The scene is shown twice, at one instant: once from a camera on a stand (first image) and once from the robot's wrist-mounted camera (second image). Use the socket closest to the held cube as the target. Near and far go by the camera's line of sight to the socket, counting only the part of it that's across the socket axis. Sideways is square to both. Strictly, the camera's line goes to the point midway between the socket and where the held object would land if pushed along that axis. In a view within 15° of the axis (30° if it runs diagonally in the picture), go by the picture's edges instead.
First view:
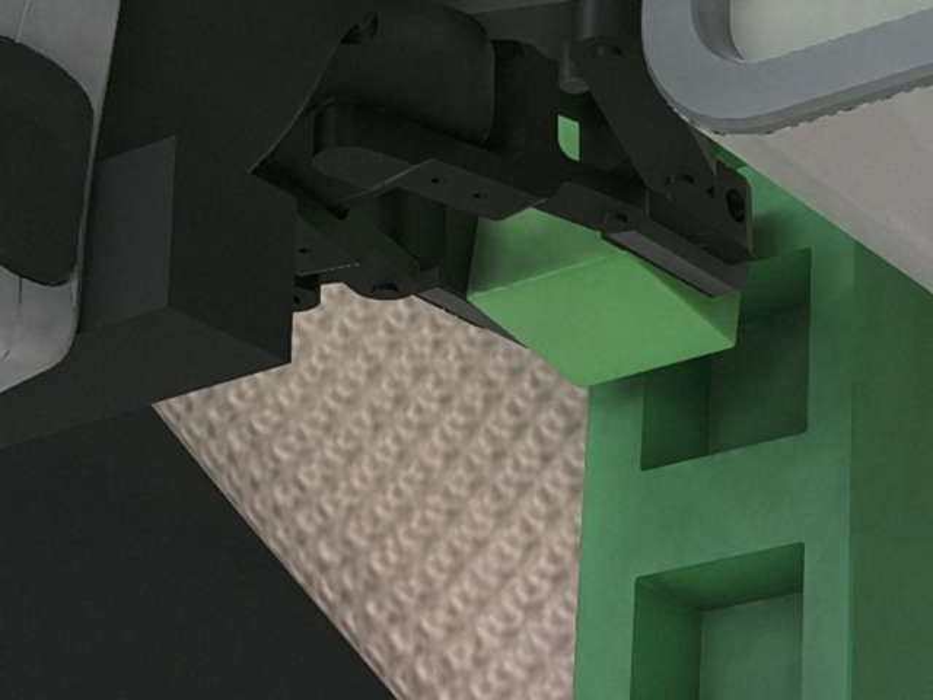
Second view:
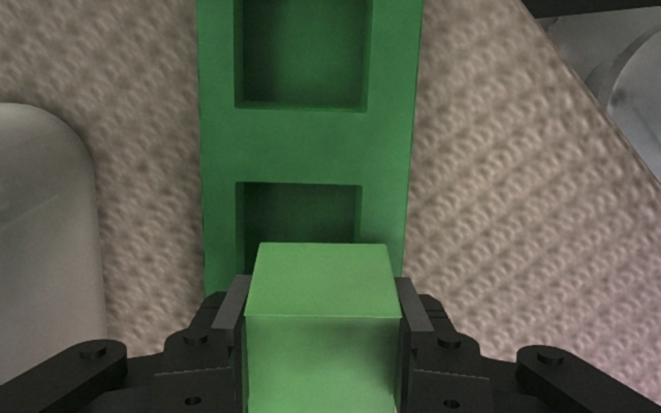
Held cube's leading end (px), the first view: (665, 288)
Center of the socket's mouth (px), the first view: (725, 359)
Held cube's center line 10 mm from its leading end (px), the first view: (635, 262)
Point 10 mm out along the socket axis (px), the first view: (694, 340)
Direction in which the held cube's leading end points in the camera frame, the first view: [0.60, 0.48, 0.64]
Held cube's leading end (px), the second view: (322, 296)
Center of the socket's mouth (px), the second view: (297, 243)
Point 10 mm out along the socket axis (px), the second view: (296, 255)
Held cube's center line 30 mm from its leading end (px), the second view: (322, 363)
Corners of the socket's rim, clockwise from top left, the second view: (234, 181), (362, 185), (356, 300), (236, 298)
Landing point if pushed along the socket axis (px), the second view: (322, 283)
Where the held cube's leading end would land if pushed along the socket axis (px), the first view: (693, 306)
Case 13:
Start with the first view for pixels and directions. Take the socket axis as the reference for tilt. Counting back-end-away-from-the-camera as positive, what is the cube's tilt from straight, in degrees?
4 degrees
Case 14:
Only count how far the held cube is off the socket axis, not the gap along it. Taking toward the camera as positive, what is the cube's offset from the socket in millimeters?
-14 mm
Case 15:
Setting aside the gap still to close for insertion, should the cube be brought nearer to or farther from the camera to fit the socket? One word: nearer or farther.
nearer
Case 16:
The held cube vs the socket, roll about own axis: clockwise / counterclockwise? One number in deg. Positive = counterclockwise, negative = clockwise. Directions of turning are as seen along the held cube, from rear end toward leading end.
+1
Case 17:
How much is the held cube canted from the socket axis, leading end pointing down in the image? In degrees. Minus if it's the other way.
+6
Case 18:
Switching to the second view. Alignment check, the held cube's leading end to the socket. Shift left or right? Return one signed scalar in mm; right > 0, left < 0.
-8
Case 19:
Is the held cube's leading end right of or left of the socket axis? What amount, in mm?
Right, 8 mm
